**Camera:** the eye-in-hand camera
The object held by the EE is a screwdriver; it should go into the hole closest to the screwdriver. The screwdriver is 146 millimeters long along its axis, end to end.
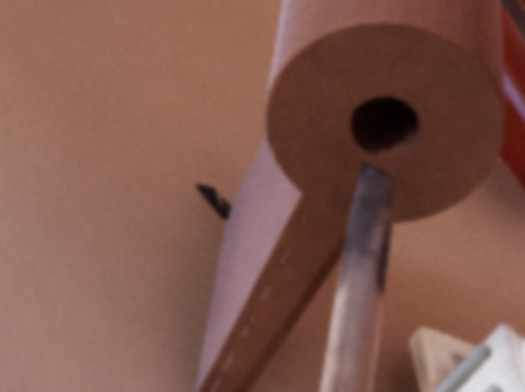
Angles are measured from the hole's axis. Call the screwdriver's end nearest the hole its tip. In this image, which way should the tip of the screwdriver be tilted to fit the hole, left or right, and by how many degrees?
Left, 3 degrees

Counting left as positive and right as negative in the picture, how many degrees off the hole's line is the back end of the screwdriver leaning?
3°

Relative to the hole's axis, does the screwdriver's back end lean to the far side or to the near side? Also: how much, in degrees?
Far side, 7°

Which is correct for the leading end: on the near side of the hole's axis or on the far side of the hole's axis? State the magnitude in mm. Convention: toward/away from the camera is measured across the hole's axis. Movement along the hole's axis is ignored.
0 mm

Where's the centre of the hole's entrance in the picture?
(385,126)

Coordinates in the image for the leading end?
(378,170)

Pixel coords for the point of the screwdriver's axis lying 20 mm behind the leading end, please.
(359,299)

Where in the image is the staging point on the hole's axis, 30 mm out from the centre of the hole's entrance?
(374,290)

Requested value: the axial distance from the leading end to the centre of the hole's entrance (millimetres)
8 mm

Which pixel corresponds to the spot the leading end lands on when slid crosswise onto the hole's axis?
(382,167)

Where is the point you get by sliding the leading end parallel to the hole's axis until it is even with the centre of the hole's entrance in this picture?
(381,130)
